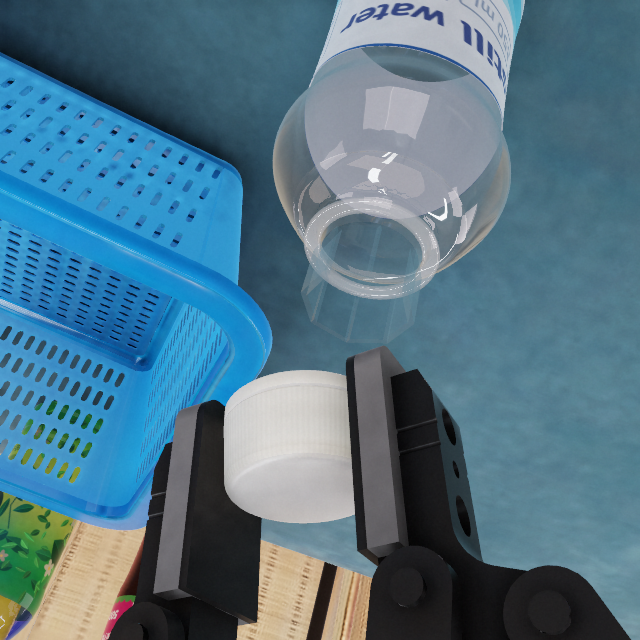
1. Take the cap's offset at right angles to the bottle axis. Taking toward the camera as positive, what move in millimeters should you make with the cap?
1 mm

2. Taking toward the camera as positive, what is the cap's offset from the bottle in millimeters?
-1 mm

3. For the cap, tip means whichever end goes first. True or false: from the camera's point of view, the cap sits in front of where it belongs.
False

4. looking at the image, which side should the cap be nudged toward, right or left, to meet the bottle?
right

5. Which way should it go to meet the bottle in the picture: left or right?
Right

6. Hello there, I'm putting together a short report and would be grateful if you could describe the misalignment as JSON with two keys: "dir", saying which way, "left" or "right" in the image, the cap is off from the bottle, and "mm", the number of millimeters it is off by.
{"dir": "left", "mm": 5}

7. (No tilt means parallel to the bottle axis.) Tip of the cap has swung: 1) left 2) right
1

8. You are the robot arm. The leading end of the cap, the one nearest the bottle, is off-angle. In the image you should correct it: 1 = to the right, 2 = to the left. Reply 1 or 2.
1

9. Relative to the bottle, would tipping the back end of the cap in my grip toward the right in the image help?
No
